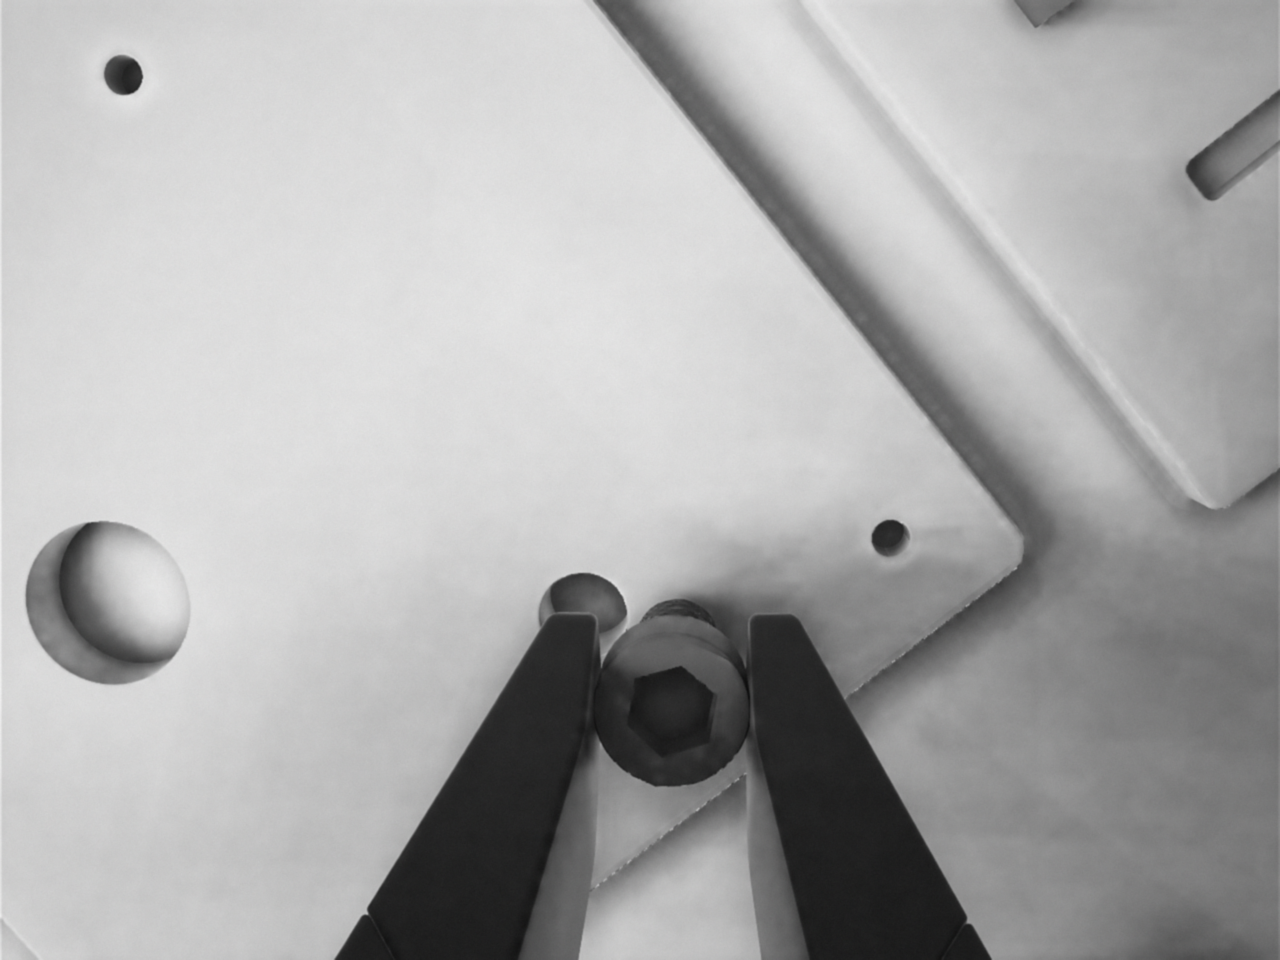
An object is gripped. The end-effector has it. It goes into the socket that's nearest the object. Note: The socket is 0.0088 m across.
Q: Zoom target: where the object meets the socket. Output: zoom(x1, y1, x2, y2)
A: zoom(480, 430, 900, 850)
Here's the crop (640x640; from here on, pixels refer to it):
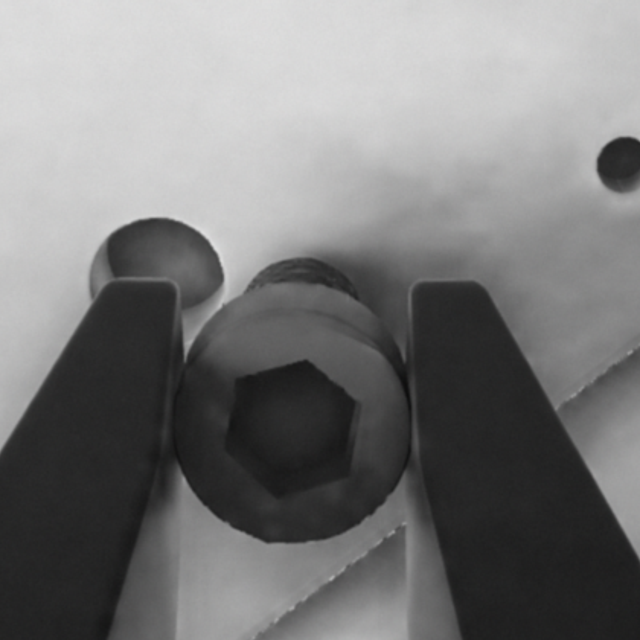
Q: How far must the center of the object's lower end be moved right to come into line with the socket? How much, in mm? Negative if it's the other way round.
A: -9.7
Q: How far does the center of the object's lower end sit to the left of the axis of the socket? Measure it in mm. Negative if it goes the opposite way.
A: -9.7
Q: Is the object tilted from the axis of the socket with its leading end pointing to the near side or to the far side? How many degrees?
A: far side, 4 degrees
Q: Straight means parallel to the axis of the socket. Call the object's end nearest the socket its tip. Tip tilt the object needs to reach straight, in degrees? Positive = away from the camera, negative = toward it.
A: -4°
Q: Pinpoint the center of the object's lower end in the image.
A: x=300, y=317
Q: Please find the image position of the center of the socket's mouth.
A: x=157, y=284
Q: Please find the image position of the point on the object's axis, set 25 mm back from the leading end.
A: x=293, y=414
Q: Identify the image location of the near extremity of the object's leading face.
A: x=314, y=257
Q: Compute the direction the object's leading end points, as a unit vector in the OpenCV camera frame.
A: [0.04, -0.10, 0.99]
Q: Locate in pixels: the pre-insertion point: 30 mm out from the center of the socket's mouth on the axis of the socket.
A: x=104, y=429
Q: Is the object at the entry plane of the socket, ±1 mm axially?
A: yes
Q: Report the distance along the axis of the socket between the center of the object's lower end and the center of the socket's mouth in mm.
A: 0.5 mm
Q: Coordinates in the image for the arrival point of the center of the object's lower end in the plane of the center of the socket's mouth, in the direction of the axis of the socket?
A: x=300, y=315
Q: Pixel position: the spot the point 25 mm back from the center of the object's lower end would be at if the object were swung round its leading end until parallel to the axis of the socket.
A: x=287, y=441
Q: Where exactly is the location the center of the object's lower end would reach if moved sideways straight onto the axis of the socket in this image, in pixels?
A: x=156, y=285
